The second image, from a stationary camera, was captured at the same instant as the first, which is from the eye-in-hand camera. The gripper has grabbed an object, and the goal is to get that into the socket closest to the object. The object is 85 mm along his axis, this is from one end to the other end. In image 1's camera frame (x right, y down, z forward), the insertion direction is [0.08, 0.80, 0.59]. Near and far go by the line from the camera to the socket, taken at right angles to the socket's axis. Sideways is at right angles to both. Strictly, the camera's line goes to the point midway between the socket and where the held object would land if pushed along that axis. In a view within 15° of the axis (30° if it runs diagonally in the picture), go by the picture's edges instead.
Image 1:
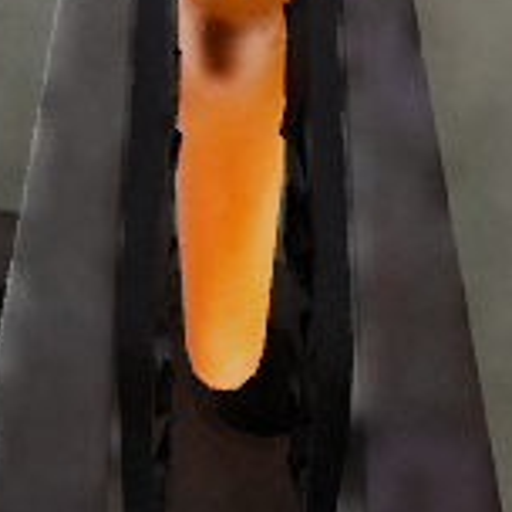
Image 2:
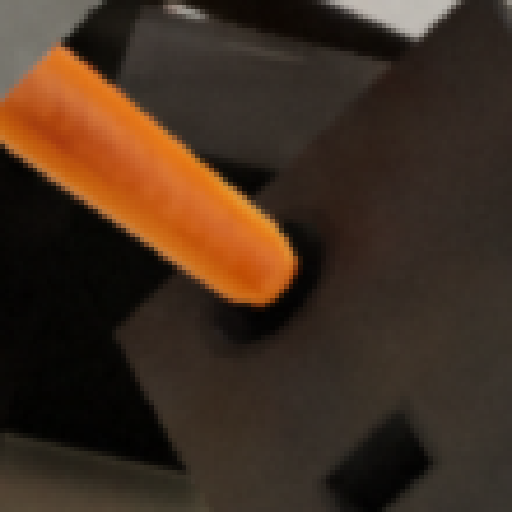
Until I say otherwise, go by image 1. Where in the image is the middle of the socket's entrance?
(268, 380)
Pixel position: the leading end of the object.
(224, 367)
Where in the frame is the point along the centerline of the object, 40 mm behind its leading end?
(232, 41)
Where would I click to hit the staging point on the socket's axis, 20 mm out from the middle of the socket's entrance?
(258, 238)
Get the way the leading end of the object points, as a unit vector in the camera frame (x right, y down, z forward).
[0.00, 0.82, 0.57]
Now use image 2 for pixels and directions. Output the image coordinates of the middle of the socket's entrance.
(268, 283)
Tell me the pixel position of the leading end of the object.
(273, 278)
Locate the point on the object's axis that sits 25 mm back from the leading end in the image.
(54, 111)
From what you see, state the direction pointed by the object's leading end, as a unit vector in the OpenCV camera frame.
[0.69, 0.55, 0.47]
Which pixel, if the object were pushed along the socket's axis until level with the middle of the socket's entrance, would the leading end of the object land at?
(293, 295)
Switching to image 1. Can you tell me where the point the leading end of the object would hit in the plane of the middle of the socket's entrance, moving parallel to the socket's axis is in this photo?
(225, 384)
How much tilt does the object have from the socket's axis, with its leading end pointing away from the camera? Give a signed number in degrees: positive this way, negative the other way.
-2
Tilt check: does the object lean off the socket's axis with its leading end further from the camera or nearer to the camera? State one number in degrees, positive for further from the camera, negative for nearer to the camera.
-2
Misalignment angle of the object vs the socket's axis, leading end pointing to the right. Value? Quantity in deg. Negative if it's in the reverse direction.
-4
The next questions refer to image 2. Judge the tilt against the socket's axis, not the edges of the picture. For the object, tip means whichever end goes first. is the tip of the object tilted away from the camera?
no
